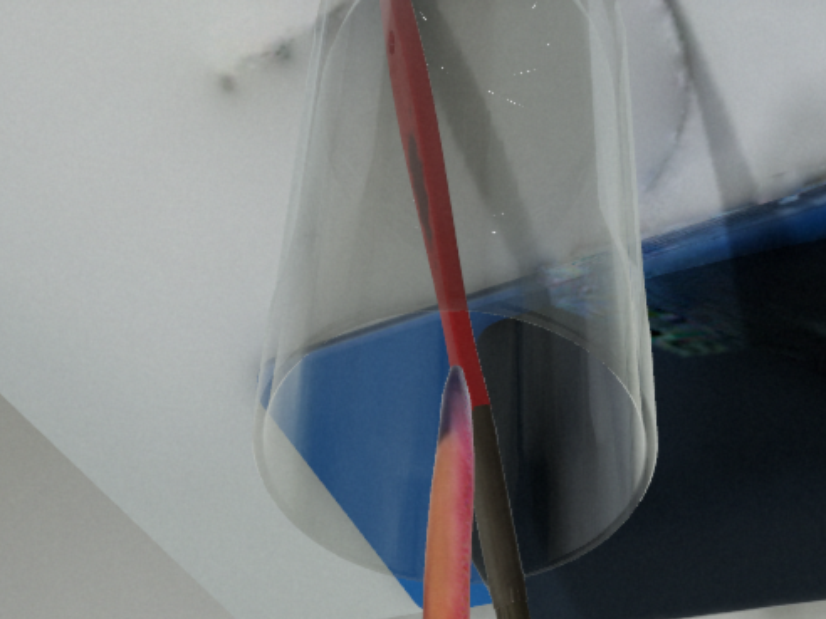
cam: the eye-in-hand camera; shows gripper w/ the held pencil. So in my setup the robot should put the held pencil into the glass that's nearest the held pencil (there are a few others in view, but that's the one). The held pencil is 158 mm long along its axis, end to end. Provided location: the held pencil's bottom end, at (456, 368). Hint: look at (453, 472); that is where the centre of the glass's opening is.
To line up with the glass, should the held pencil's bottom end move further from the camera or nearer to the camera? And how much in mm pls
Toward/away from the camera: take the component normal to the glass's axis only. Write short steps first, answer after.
Leading end at (456, 368), glass at (453, 472)
Gap along the axis ≈ 0.3 mm
Pushed straight in, it lands at (456, 367)
Its miss has a component of 105.0 px nearer to the camera
Scale that way ≈ 3.79 px/mm
Offset = 105.0 / 3.79 = 27.7 mm
So: Further, 27.7 mm
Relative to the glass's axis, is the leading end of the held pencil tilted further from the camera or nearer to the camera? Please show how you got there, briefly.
If it were straight, the held pencil would be seen about 44° from end-on
It's seen about 39° from end-on
Its rear end leans 44 - 39 = 5° nearer to the camera, so its leading end points further from the camera
So: Further
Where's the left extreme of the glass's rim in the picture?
(264, 464)
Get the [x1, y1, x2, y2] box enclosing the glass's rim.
[263, 312, 642, 580]
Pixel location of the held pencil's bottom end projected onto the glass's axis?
(453, 473)
